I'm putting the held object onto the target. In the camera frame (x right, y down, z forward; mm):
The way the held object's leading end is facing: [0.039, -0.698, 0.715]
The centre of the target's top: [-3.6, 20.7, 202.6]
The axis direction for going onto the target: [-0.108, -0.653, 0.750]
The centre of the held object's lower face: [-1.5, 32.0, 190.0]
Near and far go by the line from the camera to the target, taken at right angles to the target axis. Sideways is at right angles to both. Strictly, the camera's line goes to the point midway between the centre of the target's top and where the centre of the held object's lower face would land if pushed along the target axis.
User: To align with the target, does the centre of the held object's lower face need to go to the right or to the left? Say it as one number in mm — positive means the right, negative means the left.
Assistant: -0.2

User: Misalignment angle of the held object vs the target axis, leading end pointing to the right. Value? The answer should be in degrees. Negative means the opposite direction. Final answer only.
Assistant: +9

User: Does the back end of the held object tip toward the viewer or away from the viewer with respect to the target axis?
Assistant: away

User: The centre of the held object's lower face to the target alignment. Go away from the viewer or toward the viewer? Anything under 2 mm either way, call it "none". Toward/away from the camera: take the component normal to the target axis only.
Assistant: none
